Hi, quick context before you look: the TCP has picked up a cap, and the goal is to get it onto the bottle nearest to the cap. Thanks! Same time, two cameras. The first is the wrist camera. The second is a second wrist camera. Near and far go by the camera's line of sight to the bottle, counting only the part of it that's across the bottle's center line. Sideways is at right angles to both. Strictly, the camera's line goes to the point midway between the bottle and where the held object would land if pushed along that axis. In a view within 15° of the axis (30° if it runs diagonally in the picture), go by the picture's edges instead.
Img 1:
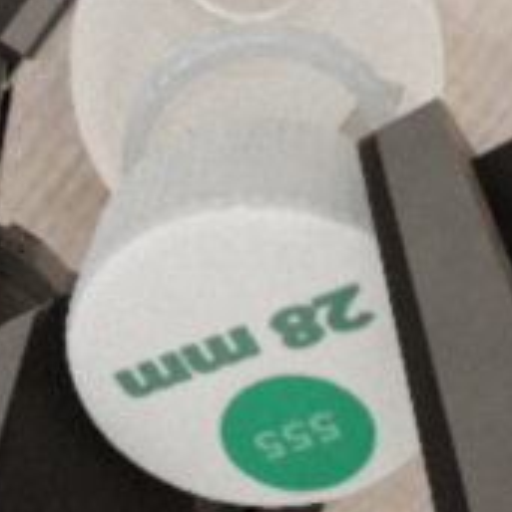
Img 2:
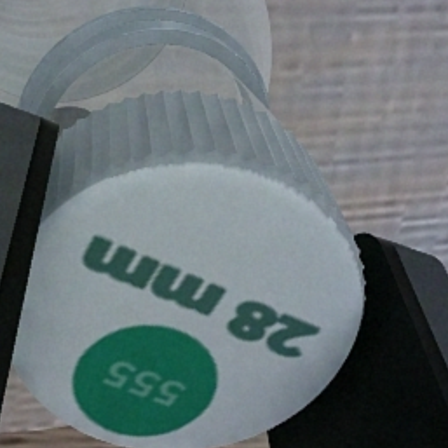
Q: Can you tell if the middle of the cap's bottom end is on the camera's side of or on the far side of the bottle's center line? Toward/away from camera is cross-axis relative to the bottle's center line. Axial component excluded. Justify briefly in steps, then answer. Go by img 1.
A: Img 1: leading end at (265, 270), bottle at (268, 222)
Img 2: leading end at (171, 237), bottle at (178, 201)
Let g be the gap along the axis, d the offset away from img 1's camera, and s the offset to the right in img 1
s ≈ -0.4 mm
In img 1 it looks 4.2 mm out along the axis: 0.42 g + 0.91 d + 0.01 s = 4.2
In img 2 it looks 2.8 mm out along the axis: 0.53 g + 0.16 d + 0.83 s = 2.8
Solving: g = 5.2 mm, d = 2.2 mm
=> Far side

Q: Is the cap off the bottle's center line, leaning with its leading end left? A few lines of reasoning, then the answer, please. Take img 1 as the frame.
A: Leading end at (265, 270)
10 mm back along its center line: (258, 345)
If it were straight, that would be at (268, 330)
The difference has a component of 10.4 px left
At about 12.63 px/mm, that's 10.4 / 12.63 = 0.8 mm
Its tail end leans asin(0.8 / 10) = 5° that way, so its leading end points right
=> No

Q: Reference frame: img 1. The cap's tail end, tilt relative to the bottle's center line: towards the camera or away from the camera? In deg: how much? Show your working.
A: If it were straight, the cap would be seen about 28° from end-on
It's seen about 36° from end-on
Its tail end leans 36 - 28 = 8° away from the camera, so its leading end points towards the camera
=> Away, 8°
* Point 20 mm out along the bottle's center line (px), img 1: (274, 338)
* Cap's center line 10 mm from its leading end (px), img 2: (182, 300)
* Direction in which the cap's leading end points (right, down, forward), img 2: [-0.04, -0.44, 0.89]
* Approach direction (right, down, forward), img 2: [-0.20, -0.42, 0.89]
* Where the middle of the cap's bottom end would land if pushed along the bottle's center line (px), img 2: (158, 212)
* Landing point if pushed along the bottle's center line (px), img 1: (264, 245)

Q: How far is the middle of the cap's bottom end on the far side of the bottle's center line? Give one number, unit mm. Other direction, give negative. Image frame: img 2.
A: 0.1

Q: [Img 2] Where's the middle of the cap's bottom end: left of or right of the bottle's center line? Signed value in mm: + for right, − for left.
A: -2.3
